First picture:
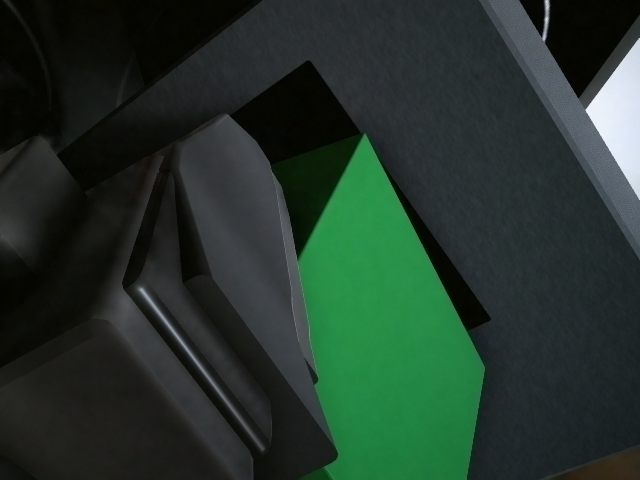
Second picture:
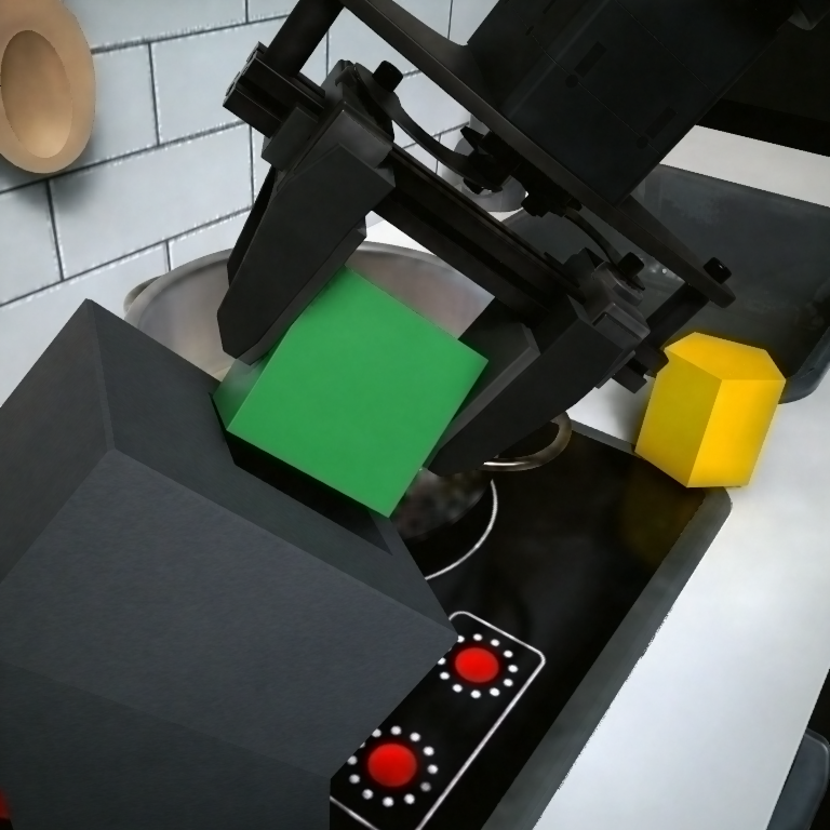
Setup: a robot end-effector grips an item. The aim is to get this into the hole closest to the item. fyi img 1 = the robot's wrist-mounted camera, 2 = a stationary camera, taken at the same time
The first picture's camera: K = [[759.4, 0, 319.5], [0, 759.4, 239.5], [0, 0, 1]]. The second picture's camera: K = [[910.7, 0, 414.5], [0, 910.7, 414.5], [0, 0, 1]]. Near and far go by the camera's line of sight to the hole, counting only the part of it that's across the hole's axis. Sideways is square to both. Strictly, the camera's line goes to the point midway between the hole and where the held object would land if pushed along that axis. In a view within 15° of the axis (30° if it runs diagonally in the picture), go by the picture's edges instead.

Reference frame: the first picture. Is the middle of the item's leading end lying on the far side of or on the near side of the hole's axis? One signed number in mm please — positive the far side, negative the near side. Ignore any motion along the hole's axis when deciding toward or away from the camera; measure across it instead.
+0.3
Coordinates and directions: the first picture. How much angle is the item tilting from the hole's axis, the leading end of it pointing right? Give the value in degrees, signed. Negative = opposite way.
+1.1
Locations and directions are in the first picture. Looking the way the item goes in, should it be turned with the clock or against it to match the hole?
Against it
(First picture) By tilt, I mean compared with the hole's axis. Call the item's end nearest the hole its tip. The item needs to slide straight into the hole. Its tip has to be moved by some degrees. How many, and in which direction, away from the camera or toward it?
9.8 degrees, away from the camera.
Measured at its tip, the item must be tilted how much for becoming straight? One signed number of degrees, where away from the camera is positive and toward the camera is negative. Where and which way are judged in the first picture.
+9.8°
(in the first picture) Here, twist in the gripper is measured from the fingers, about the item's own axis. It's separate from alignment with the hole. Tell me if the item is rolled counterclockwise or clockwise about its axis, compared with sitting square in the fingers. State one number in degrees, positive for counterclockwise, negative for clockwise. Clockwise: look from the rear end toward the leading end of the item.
-1.7
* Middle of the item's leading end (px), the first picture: (339, 281)
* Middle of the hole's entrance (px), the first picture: (310, 250)
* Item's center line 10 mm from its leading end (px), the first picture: (318, 331)
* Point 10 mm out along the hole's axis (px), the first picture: (293, 287)
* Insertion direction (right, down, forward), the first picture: [0.21, -0.45, 0.87]
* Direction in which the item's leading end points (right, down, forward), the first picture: [0.28, -0.57, 0.77]
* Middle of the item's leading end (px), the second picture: (298, 456)
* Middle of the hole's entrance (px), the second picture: (300, 473)
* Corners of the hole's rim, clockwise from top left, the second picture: (207, 391), (350, 480), (393, 556), (234, 464)
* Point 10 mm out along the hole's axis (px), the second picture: (330, 437)
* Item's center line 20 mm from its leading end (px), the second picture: (350, 373)
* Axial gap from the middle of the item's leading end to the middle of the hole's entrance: 3.7 mm
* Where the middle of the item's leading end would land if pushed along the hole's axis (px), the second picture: (286, 469)
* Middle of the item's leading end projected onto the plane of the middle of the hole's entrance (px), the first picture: (345, 267)
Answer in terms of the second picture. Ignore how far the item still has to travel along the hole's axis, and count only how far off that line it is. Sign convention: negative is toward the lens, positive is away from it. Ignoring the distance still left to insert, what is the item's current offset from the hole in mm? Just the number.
-4.5
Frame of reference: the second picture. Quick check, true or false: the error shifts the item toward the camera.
True
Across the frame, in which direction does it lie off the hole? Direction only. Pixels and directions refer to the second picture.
left
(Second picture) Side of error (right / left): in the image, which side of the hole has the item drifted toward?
Left
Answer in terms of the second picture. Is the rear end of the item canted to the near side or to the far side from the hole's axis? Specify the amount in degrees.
5.3° to the far side
